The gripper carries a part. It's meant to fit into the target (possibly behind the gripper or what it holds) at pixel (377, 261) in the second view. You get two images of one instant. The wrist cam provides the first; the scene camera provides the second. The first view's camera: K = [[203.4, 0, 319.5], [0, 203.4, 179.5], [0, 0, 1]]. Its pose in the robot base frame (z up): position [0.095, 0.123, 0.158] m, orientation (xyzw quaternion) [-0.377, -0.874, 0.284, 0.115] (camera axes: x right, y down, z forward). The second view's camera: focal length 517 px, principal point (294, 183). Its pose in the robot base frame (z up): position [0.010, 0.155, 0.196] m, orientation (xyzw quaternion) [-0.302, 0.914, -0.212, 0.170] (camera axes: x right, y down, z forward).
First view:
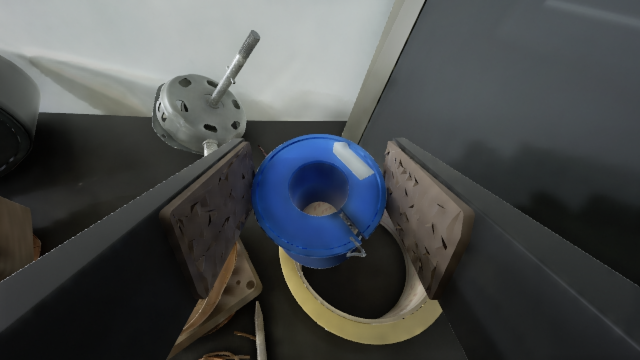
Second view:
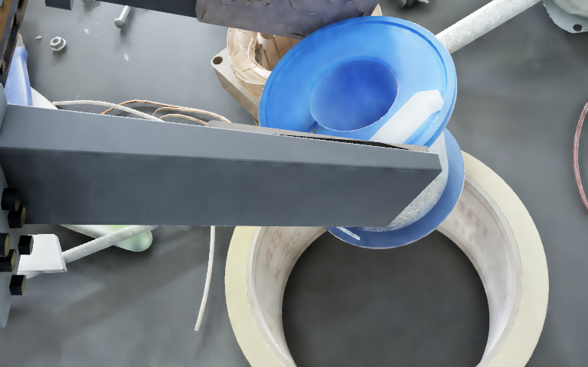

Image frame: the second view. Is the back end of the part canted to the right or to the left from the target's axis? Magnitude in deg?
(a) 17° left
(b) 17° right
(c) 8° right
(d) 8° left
d
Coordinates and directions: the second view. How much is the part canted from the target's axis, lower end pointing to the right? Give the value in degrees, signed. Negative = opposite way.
8
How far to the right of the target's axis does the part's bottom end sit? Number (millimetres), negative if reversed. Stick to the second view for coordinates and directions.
4
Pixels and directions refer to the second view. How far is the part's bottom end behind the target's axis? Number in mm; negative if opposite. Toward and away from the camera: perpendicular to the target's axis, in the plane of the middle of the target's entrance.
25
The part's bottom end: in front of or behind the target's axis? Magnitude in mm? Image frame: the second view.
Behind, 25 mm
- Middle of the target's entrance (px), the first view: (363, 235)
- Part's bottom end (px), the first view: (319, 220)
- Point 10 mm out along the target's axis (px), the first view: (366, 229)
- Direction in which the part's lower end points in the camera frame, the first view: [0.01, 0.47, 0.88]
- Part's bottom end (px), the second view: (382, 175)
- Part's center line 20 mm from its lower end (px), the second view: (370, 142)
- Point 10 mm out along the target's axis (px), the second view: (375, 249)
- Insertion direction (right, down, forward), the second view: [0.18, 0.49, 0.85]
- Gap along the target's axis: 8 mm
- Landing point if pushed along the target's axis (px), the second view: (383, 188)
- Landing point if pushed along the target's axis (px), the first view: (320, 226)
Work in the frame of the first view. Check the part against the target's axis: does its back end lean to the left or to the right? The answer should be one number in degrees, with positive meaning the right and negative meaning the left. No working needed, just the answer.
2
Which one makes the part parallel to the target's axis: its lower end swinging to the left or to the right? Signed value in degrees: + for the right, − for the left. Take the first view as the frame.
2
